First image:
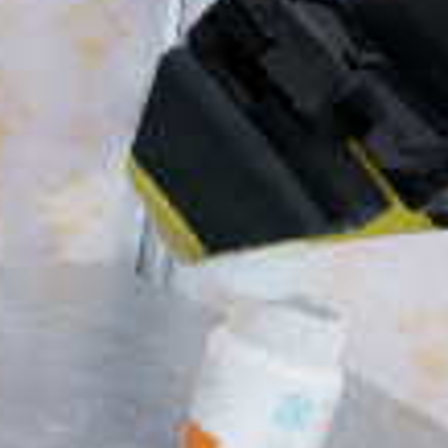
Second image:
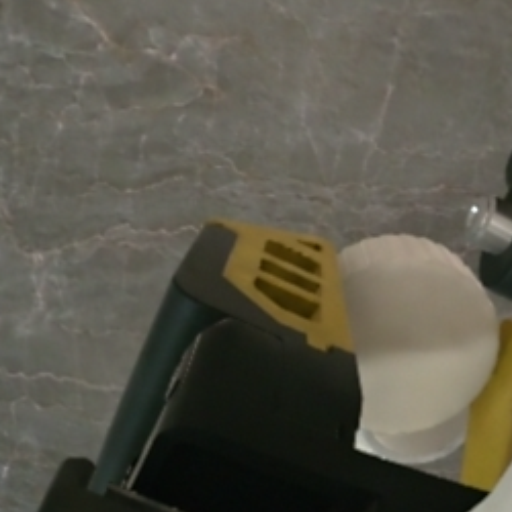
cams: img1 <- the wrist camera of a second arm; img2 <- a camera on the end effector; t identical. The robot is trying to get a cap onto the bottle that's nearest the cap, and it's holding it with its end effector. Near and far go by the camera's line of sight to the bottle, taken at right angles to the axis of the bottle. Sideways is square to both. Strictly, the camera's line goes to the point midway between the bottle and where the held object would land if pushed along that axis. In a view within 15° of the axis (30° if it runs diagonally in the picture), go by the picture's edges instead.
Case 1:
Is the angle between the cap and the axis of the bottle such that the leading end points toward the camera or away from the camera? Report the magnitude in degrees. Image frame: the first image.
15.8° away

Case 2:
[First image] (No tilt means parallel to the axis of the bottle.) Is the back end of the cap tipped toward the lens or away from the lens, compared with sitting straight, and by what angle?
Toward the lens, 15.8°

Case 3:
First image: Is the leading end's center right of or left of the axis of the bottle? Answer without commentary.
left

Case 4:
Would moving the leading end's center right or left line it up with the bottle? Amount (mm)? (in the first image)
22 mm right
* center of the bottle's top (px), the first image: (293,299)
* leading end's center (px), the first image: (228,257)
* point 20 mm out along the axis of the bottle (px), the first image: (307,244)
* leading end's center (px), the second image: (393,322)
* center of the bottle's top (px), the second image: (423,396)
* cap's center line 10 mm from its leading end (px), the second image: (400,341)
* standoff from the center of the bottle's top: 9 mm
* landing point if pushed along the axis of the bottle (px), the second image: (378,317)
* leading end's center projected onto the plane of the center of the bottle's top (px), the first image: (222,281)
